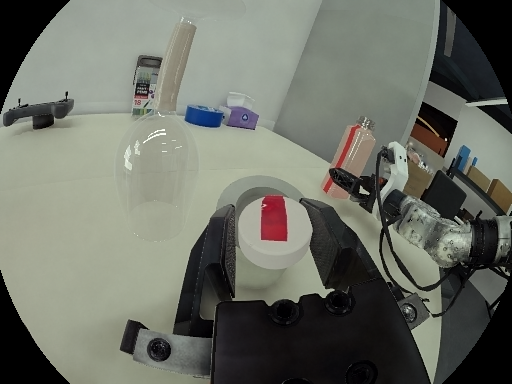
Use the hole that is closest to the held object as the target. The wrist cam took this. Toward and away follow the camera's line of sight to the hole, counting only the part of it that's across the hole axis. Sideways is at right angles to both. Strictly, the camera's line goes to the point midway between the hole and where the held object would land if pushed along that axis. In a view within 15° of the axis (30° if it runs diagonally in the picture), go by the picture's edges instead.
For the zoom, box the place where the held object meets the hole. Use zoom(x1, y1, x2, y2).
zoom(180, 110, 420, 350)
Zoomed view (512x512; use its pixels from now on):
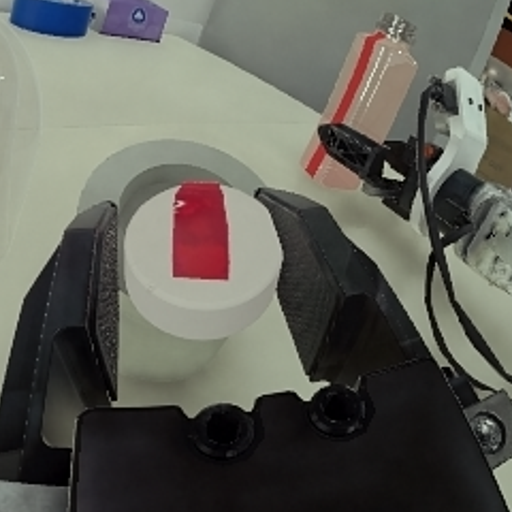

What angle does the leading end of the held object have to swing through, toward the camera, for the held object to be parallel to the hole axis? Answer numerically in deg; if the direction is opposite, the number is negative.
-2

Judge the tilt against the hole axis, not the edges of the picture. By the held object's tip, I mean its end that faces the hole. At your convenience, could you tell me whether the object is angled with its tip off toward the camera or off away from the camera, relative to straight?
Toward

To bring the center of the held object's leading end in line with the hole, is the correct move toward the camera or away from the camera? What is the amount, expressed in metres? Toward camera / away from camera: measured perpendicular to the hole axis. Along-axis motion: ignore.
away, 0.021 m

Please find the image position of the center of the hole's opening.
(185, 212)

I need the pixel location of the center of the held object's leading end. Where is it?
(202, 270)

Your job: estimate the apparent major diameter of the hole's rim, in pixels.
132 px

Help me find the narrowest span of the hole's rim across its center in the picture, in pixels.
106 px

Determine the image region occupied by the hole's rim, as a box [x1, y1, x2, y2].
[118, 163, 248, 271]

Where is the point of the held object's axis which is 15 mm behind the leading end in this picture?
(205, 235)

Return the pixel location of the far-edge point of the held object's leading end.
(221, 215)

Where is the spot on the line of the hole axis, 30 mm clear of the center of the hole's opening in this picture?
(206, 143)

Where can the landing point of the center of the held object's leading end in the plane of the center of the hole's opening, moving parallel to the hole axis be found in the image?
(196, 281)
